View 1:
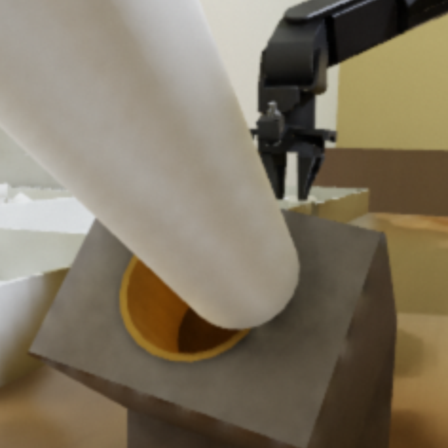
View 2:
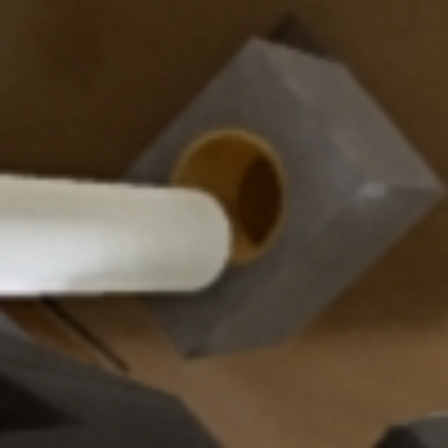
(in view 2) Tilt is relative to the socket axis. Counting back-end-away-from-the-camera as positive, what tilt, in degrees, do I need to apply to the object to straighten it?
-6 degrees

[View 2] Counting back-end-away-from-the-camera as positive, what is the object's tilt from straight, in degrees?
6 degrees

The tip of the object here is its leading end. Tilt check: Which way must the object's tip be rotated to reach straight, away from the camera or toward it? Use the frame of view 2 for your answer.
The tip must be rotated 6° away from the camera.

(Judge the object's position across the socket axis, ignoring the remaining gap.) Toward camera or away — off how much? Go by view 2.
4 mm away from the camera.

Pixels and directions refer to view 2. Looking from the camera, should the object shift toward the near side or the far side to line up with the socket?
Near side

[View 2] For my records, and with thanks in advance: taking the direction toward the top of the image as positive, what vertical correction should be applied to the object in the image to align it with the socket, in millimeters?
+8 mm

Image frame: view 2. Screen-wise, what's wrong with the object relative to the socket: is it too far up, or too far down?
It's too far down on the screen.
